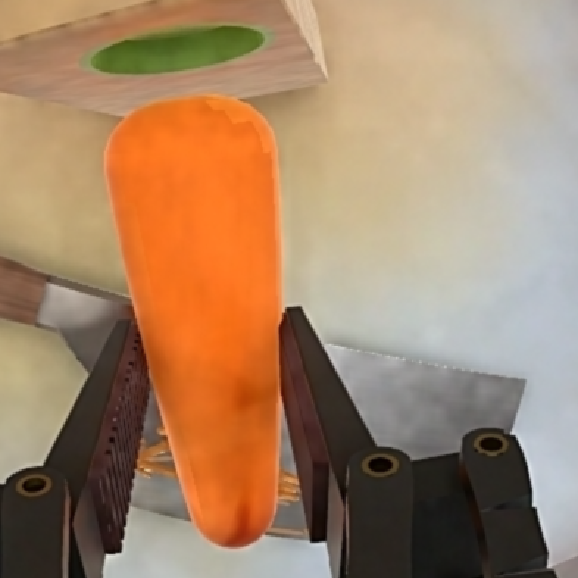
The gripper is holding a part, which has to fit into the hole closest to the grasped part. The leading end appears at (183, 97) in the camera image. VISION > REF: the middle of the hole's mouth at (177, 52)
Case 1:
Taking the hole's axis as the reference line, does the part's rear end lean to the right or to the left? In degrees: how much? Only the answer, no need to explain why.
left, 1°
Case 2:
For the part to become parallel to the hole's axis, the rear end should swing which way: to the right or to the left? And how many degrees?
right, 1°
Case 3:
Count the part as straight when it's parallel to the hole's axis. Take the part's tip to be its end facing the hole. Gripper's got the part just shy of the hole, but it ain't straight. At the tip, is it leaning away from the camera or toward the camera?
Toward
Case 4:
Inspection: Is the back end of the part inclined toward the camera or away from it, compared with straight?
The back end is inclined 8° away from the camera.
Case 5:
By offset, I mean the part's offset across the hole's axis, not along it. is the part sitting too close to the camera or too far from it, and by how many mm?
too far from the camera, 8.7 mm
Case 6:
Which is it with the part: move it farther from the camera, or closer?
Move it closer to the camera, 8.7 mm.
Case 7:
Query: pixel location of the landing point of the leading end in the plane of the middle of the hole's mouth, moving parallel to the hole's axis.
(178, 60)
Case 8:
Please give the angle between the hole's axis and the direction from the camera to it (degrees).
76°
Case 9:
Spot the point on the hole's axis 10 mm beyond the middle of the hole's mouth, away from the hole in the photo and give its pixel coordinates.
(183, 91)
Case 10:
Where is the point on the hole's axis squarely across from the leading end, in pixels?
(183, 91)
